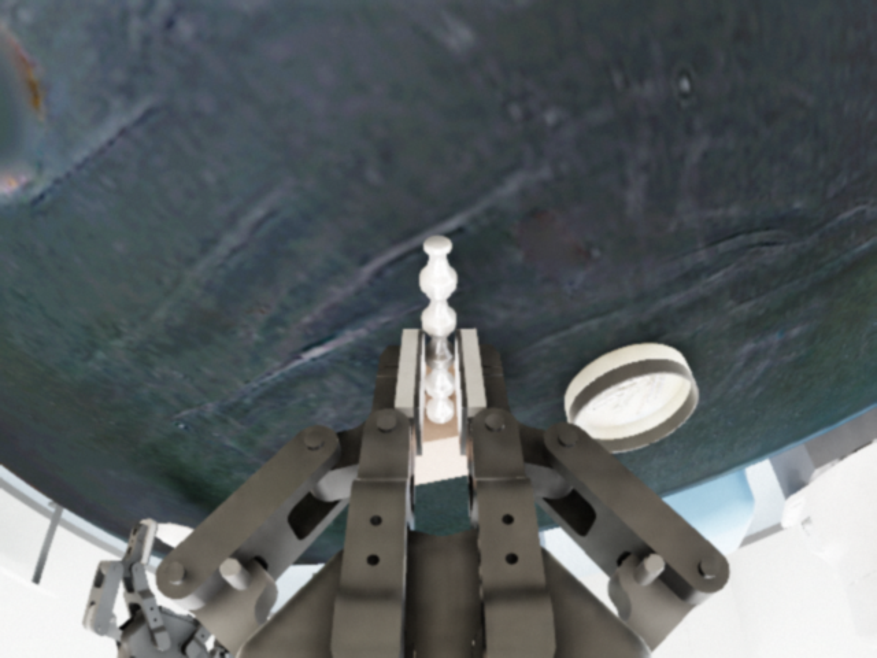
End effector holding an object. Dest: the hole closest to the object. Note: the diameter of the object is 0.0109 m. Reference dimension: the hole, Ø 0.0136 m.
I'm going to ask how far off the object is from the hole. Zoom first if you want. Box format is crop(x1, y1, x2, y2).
crop(370, 330, 510, 470)
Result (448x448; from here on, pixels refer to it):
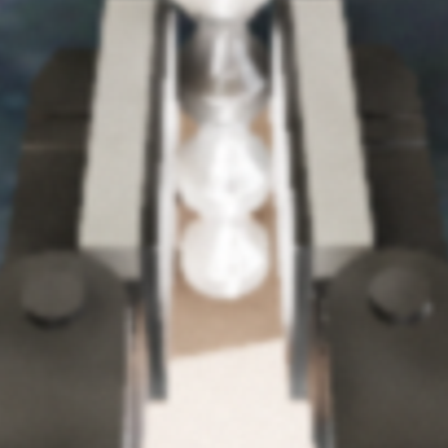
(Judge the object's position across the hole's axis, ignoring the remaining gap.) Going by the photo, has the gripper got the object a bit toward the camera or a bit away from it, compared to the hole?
A bit toward the camera, 7 mm.
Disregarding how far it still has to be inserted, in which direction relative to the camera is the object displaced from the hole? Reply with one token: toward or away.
toward
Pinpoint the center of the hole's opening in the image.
(222, 226)
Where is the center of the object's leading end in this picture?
(225, 263)
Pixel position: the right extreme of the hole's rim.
(274, 227)
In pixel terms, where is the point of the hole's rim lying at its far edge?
(222, 185)
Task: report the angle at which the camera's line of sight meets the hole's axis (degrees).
37 deg
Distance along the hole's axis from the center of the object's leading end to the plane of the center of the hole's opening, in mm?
1 mm
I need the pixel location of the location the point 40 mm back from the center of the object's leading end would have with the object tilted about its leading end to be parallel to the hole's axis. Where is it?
(228, 43)
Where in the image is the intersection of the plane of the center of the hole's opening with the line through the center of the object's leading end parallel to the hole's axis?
(225, 268)
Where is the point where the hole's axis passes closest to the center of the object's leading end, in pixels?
(222, 222)
